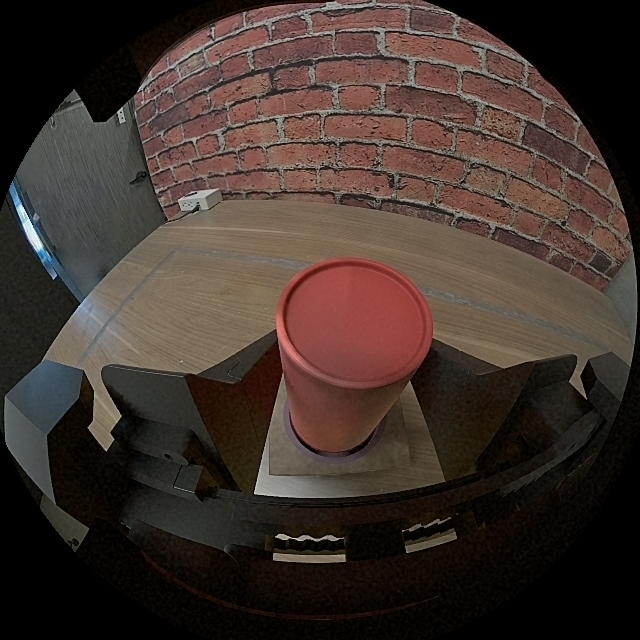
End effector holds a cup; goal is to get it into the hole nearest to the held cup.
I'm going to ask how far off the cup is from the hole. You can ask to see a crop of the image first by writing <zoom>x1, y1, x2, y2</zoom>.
<zoom>160, 240, 470, 550</zoom>
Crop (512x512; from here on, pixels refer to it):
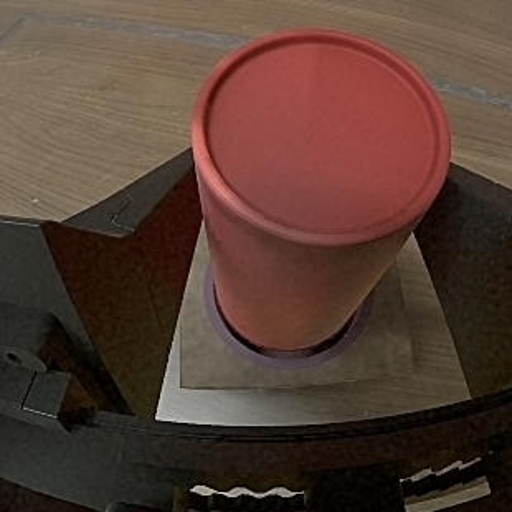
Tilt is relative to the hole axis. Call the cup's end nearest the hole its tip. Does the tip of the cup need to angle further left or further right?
Further right
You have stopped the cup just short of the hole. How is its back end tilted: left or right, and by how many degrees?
Right, 3°
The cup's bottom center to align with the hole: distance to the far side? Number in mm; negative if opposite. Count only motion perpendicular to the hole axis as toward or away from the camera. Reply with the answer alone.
-0.5
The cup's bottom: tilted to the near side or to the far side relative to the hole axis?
Far side
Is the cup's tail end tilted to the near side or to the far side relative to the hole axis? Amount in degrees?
4 degrees to the near side
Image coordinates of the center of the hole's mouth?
(289, 285)
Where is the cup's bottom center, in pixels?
(288, 279)
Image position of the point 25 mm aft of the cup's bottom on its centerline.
(291, 267)
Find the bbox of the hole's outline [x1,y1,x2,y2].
[213, 217, 364, 359]
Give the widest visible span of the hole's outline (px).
151
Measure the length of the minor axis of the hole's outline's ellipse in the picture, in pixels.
141
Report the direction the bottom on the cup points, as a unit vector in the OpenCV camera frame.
[0.00, 0.57, 0.82]
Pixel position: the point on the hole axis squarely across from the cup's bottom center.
(289, 280)
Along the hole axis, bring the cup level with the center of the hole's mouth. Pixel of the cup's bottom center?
(287, 284)
